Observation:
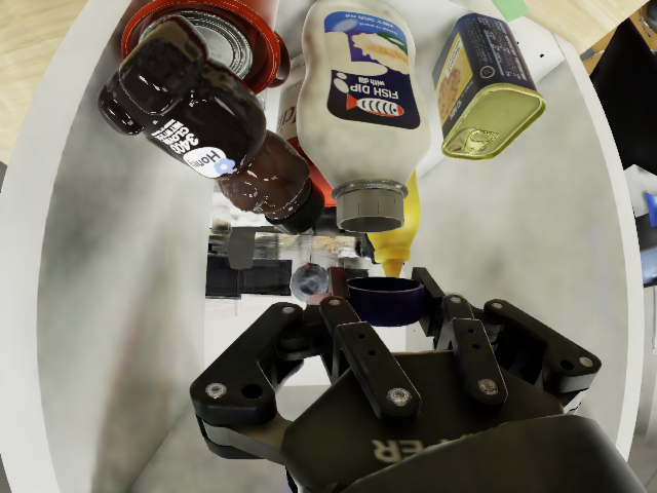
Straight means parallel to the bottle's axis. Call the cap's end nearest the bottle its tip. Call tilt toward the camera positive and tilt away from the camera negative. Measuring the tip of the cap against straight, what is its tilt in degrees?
+15°

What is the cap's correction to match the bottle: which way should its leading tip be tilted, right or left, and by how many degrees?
Left, 3 degrees

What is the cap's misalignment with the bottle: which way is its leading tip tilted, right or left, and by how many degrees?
Right, 3 degrees

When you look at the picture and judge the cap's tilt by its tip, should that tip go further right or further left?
The tip should go further left.

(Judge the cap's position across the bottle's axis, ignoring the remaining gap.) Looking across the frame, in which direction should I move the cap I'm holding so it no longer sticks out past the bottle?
To the left.
